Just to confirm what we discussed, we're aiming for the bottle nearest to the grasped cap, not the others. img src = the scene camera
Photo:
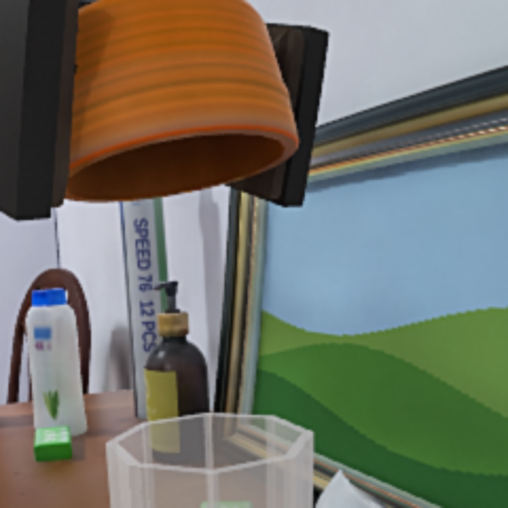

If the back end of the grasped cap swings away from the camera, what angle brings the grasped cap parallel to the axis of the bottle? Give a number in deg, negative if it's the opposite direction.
-5
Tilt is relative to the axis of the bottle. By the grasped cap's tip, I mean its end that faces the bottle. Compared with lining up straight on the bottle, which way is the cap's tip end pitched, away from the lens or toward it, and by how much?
Toward the lens, 5°
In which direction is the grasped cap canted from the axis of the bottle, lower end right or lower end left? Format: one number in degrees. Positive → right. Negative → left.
6
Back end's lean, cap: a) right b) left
b
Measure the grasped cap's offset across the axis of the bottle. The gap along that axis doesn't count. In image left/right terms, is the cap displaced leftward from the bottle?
Yes
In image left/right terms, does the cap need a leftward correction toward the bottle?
No
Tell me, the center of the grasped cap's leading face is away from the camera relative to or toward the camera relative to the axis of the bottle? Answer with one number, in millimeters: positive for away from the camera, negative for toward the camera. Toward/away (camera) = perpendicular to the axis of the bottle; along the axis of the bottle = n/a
2
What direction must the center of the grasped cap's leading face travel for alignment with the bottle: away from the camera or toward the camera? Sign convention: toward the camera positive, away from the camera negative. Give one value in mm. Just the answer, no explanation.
2
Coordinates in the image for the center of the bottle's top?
(209, 438)
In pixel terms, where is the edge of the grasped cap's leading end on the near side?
(168, 135)
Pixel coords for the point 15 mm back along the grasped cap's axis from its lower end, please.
(152, 63)
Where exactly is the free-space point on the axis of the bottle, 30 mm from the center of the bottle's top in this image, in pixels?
(195, 198)
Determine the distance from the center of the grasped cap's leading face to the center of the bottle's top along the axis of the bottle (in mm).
34 mm
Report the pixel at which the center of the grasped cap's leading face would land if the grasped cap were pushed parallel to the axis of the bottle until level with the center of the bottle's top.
(192, 434)
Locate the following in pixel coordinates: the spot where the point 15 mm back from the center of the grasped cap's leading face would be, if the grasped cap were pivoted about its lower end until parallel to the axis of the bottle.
(164, 58)
